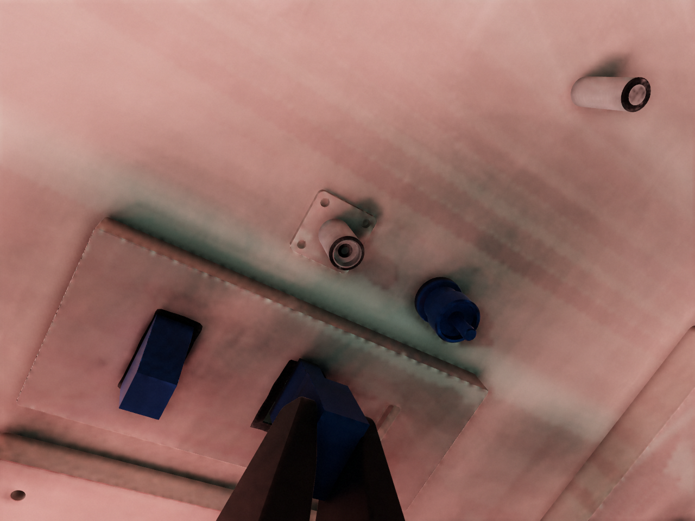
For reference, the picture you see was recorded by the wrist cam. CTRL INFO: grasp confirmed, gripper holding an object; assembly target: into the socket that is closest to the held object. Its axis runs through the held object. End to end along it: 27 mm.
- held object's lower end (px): (298, 390)
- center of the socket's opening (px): (293, 401)
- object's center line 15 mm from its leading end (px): (311, 424)
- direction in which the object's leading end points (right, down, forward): [-0.30, -0.30, 0.90]
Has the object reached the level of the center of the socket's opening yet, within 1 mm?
yes
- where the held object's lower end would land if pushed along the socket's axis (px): (298, 388)
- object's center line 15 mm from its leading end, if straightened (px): (306, 427)
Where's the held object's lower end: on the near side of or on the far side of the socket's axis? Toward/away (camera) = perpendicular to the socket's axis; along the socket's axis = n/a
near side
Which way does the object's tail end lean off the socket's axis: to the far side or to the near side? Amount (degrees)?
2 degrees to the near side
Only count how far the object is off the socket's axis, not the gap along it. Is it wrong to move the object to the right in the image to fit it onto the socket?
Yes
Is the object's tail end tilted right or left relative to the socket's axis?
right
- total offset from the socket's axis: 4.1 mm
